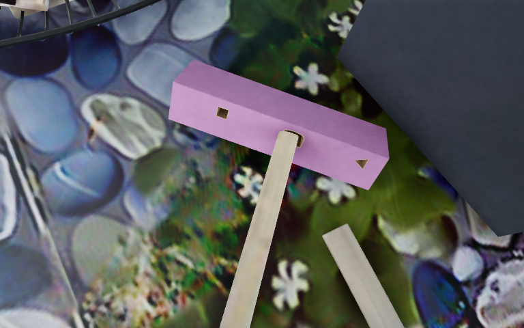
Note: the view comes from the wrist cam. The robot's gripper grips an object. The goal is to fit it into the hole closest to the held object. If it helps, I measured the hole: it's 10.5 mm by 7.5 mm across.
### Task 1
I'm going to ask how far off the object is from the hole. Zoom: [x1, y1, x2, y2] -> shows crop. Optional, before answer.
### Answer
[240, 110, 340, 210]
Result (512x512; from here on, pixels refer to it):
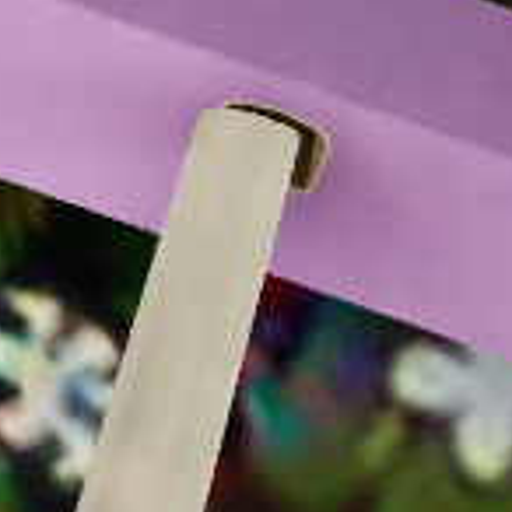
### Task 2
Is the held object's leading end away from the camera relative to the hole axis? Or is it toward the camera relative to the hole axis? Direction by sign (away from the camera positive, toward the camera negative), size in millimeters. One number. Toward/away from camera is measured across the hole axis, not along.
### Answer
-2.1
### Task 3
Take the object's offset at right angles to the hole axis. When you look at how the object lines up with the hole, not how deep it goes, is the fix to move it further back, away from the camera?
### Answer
Yes
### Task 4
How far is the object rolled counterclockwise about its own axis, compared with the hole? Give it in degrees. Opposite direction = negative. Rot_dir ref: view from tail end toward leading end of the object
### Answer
6
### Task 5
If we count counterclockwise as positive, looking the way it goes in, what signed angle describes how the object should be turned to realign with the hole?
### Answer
-6°
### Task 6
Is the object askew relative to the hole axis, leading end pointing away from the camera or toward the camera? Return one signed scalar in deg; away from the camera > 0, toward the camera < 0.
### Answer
-12
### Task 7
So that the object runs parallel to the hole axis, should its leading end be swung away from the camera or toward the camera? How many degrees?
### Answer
away, 12 degrees
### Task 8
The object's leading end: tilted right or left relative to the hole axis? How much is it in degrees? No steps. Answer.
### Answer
0 degrees
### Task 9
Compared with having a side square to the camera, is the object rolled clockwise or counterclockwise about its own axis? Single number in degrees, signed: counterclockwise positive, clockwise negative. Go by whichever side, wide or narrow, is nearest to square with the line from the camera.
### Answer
1
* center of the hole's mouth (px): (268, 143)
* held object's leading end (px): (247, 132)
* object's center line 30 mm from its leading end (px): (179, 381)
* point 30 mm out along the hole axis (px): (218, 340)
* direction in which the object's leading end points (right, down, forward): [0.24, -0.75, 0.62]
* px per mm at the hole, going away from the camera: 8.7
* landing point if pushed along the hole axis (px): (251, 120)
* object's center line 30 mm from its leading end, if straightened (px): (194, 331)
